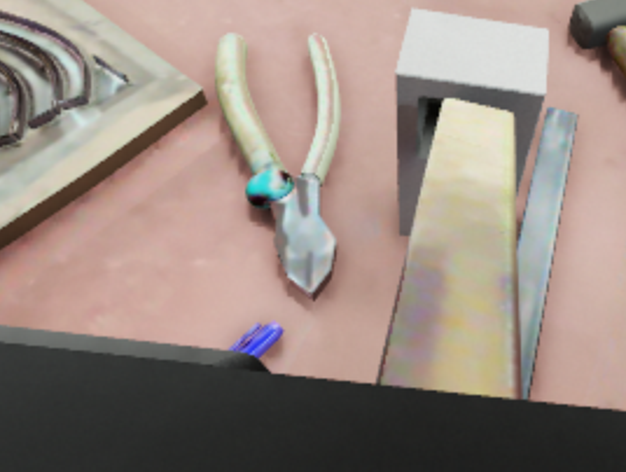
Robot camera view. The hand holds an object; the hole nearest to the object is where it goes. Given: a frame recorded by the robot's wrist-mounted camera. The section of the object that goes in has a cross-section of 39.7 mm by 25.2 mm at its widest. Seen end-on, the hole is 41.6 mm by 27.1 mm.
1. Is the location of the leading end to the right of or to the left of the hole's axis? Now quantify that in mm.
right, 7.0 mm
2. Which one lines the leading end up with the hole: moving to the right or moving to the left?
left
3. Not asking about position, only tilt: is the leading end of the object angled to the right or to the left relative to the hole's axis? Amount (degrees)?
left, 0.2°
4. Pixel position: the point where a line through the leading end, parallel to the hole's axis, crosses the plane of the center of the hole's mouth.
(473, 110)
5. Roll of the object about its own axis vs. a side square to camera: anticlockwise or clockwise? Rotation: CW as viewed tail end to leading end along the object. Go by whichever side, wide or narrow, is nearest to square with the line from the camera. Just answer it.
clockwise
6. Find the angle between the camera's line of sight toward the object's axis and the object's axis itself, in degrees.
27.8°
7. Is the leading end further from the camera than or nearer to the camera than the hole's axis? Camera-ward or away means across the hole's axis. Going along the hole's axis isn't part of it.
nearer
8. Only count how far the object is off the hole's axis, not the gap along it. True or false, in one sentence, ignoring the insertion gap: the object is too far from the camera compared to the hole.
False, it is not too far from the camera.
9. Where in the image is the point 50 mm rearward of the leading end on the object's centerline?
(457, 235)
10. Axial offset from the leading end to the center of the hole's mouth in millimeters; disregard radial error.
19.4 mm
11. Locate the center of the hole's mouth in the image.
(451, 133)
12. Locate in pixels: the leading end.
(467, 152)
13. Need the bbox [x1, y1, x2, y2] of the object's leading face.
[421, 95, 515, 205]
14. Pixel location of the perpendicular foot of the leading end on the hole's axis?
(444, 175)
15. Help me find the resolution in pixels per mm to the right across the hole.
2.6
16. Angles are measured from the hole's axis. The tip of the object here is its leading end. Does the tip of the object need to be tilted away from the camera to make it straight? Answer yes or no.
no
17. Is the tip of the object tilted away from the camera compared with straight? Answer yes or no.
yes
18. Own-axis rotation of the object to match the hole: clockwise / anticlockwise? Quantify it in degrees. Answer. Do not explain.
anticlockwise, 6.0°
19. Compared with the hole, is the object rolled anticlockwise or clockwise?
clockwise
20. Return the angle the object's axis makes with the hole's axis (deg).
28.6°
